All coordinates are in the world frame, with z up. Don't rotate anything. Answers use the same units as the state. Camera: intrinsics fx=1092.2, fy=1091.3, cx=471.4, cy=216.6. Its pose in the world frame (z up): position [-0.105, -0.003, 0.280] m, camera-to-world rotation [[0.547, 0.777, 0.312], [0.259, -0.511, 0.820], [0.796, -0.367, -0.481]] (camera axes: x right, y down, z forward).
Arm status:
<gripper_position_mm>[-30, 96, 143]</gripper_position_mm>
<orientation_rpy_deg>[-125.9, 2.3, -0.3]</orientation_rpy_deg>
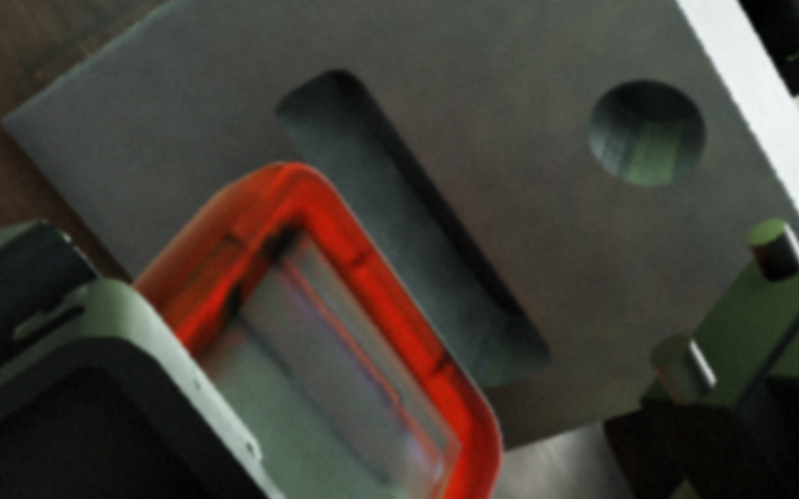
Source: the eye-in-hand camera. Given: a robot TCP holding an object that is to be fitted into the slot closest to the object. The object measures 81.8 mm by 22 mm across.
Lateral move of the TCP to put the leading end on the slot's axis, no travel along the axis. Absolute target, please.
[-35, 96, 151]
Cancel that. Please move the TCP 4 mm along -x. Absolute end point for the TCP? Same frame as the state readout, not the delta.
[-34, 96, 143]
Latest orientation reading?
[-125.9, 2.3, -0.3]
